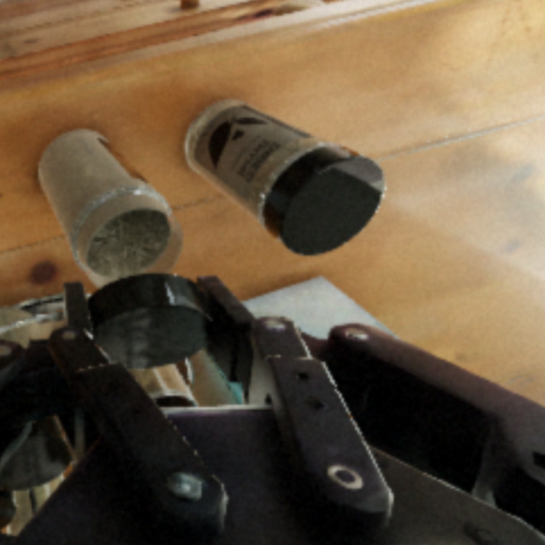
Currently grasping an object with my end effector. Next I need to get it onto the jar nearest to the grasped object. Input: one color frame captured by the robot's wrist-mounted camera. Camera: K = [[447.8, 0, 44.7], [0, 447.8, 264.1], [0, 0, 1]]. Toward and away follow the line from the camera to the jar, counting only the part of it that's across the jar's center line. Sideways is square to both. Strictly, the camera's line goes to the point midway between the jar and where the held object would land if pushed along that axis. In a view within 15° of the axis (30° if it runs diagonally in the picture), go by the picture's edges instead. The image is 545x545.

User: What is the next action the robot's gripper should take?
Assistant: Tilt the object's tail end 17 deg right and 10 deg towards the camera, pivoting on its leading end. Shift the object 8.6 mm right and 7.6 mm towards the camera. Then guide it straight on.
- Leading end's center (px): [142, 310]
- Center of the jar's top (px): [134, 252]
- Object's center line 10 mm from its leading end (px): [147, 334]
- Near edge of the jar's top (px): [111, 215]
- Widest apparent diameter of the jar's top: 106 px
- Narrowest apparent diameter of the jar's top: 81 px
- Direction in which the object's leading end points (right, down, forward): [-0.02, -0.78, 0.63]
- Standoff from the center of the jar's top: 20.7 mm
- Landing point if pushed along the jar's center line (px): [123, 277]
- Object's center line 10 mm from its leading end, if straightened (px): [153, 328]
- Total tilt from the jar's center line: 19 deg
